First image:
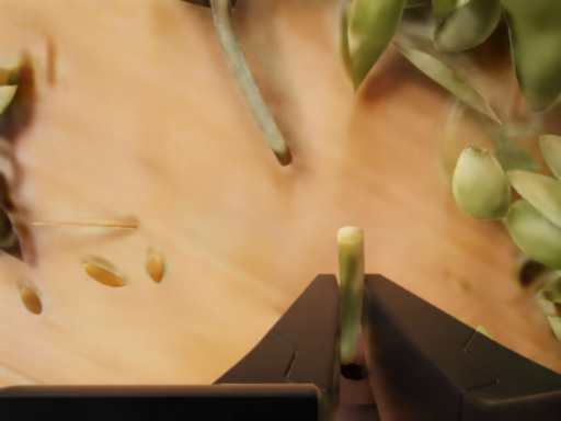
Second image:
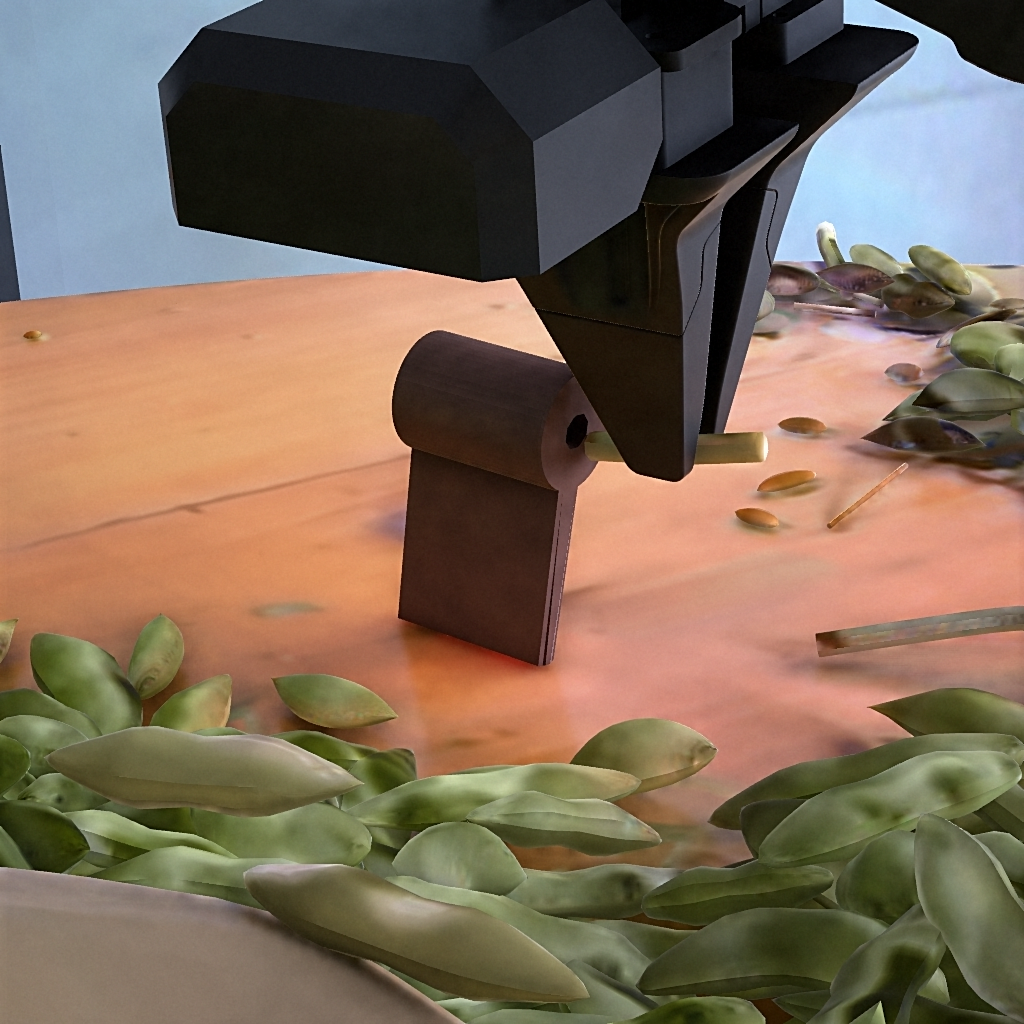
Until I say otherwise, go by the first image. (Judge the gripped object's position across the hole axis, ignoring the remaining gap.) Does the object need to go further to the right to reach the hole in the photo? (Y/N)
Y
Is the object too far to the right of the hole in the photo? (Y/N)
N
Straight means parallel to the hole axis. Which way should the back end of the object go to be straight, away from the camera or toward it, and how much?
Away from the camera, 13 degrees.
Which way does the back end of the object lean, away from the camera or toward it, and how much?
Toward the camera, 13 degrees.
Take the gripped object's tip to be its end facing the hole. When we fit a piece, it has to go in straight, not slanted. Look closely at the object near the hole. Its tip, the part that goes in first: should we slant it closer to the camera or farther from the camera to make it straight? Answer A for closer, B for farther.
A
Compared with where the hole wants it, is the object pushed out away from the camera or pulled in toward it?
Pushed out
